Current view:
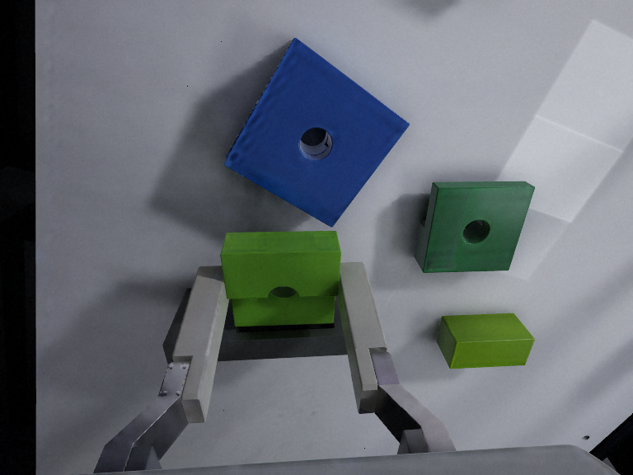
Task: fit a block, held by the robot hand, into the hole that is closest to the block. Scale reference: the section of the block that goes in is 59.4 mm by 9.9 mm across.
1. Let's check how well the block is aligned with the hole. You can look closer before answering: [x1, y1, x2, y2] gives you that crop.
[200, 170, 390, 360]
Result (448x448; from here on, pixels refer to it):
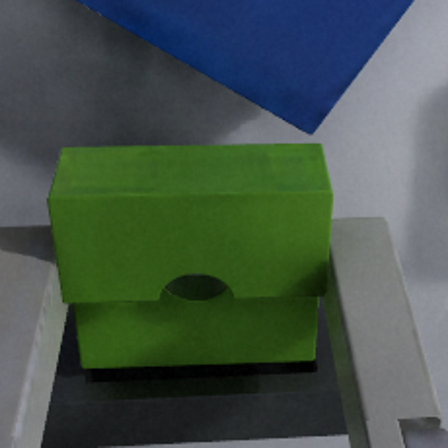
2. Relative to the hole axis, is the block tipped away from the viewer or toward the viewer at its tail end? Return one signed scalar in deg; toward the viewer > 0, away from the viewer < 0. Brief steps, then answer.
Leading end at [199, 351]
50 mm back along its center line: [194, 193]
If it were straight, that would be at [189, 185]
The difference has a component of 7.7 px toward the viewer
At about 2.19 px/mm, that's 7.7 / 2.19 = 3.5 mm
Its tail end leans asin(3.5 / 50) = 4° that way, so its leading end points away from the viewer
Answer: +4
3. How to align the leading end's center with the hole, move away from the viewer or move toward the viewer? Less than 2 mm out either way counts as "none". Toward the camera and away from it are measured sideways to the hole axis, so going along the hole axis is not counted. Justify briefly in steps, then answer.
Leading end at [199, 351], hole at [201, 363]
Gap along the axis ≈ 4.2 mm
Pushed straight in, it lands at [200, 363]
Its miss has a component of 0.3 px away from the viewer
Scale that way ≈ 2.6 px/mm
Offset = 0.3 / 2.6 = 0.1 mm
Answer: none
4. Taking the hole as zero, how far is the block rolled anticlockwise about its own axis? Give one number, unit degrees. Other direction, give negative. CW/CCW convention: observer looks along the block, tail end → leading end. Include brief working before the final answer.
Across its leading end, its midline runs from [83, 355] to [313, 347]
Matched to the hole, that would run from [83, 354] to [313, 348]
So it's rolled about 0°
Answer: 0
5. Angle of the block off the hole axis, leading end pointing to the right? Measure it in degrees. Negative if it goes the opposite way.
-1
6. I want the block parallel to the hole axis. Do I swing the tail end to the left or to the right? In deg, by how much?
left, 1°
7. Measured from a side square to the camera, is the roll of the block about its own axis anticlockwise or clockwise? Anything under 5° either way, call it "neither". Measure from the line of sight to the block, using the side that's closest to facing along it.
neither
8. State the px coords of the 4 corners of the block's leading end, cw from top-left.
[85, 341], [311, 334], [315, 361], [81, 369]
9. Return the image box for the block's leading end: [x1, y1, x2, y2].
[81, 334, 315, 369]
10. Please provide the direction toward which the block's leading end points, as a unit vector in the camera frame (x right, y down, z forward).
[-0.02, 0.85, 0.53]
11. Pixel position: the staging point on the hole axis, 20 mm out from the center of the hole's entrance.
[198, 302]
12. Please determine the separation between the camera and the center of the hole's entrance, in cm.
23.0 cm
